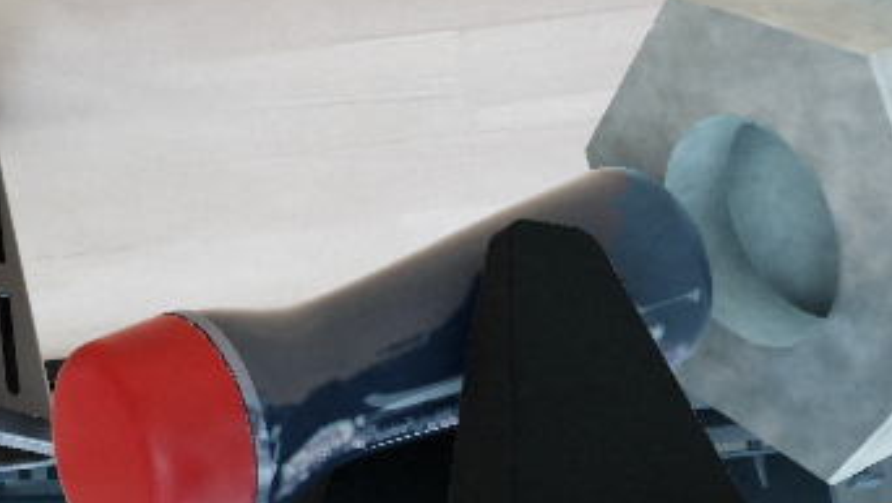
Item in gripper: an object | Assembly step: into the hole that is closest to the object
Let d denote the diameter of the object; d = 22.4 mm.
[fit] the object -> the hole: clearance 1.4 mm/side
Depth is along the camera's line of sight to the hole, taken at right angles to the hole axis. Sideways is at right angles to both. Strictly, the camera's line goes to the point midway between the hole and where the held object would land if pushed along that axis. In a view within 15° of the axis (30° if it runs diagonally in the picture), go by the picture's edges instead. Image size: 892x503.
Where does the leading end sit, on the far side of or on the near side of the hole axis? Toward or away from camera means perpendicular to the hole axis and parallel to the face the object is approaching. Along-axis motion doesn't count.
Far side
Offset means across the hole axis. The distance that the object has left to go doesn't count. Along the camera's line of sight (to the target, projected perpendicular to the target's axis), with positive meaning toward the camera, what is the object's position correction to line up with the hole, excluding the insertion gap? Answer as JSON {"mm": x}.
{"mm": 8.2}
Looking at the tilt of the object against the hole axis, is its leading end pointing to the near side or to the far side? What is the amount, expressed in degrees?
10.1° to the far side
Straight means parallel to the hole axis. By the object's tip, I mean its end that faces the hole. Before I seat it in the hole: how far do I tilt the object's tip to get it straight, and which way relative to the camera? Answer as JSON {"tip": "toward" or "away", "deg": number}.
{"tip": "toward", "deg": 10.1}
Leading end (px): (631, 267)
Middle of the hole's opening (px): (745, 230)
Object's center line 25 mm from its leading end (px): (464, 328)
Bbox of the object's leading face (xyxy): [554, 166, 716, 370]
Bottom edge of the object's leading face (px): (668, 368)
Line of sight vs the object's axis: 42.5°
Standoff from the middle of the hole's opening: 0.99 cm
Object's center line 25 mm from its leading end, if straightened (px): (438, 334)
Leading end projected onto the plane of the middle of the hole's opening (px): (697, 244)
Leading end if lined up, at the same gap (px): (677, 254)
